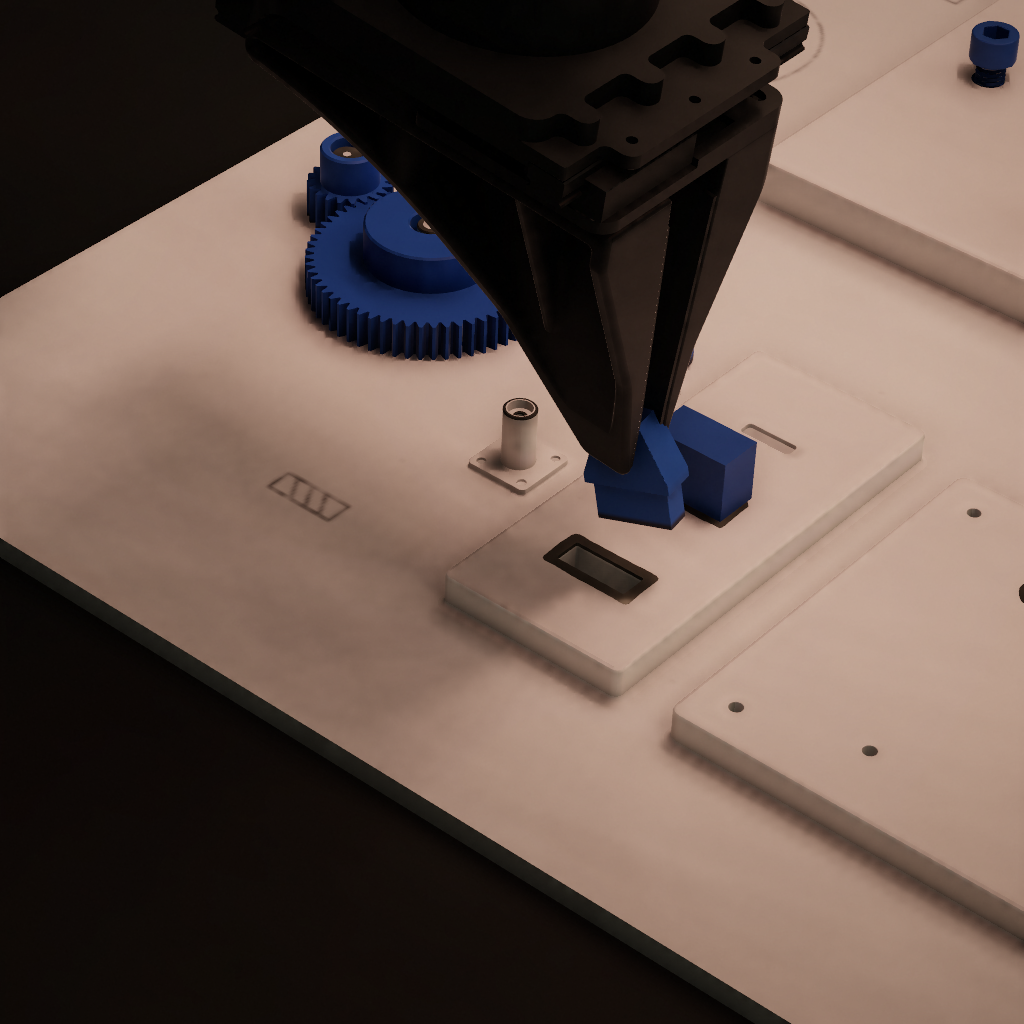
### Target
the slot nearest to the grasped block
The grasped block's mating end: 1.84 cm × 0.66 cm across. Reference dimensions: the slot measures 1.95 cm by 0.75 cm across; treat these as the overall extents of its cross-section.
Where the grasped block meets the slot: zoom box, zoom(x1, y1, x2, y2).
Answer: zoom(530, 420, 770, 660)
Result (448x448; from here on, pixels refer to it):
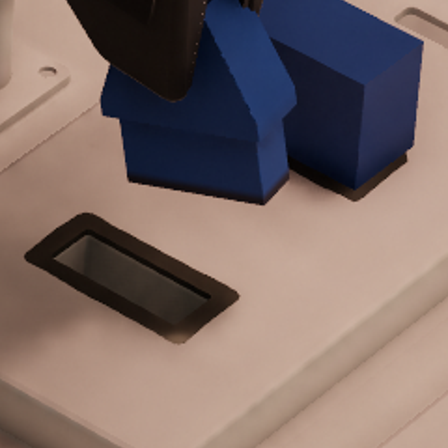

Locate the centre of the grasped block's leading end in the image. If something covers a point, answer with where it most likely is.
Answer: x=208, y=180

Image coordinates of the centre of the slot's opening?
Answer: x=130, y=276

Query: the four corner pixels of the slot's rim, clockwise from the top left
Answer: x=48, y=256, x=87, y=227, x=213, y=296, x=174, y=326

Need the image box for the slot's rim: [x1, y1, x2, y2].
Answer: [48, 227, 213, 326]

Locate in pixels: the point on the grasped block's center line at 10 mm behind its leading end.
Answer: x=198, y=107

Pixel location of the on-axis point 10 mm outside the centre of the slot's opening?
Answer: x=134, y=210

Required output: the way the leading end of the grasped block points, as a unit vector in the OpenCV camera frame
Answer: [0.14, 0.86, 0.50]

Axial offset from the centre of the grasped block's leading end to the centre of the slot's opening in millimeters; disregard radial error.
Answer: 15.3 mm

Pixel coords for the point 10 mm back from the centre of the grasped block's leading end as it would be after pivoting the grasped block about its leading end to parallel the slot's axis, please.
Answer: x=213, y=113

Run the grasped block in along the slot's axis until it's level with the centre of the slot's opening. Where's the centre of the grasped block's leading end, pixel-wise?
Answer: x=201, y=280

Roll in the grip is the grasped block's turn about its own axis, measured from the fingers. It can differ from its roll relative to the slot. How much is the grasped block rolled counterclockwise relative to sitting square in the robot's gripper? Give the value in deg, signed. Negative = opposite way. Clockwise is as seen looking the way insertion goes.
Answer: 11

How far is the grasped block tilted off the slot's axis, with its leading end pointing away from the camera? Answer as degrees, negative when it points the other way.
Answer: -7

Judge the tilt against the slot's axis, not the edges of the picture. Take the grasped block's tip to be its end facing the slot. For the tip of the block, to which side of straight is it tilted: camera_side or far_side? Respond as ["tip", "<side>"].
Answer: ["tip", "camera_side"]

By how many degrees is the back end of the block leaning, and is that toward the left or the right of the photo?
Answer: 10°, toward the left.

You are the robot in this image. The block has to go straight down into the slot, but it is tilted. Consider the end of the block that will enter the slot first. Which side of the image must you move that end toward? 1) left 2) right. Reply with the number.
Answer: 1

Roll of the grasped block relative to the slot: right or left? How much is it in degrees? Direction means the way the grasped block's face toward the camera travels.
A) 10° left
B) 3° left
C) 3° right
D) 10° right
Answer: D

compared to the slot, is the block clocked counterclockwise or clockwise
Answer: counterclockwise
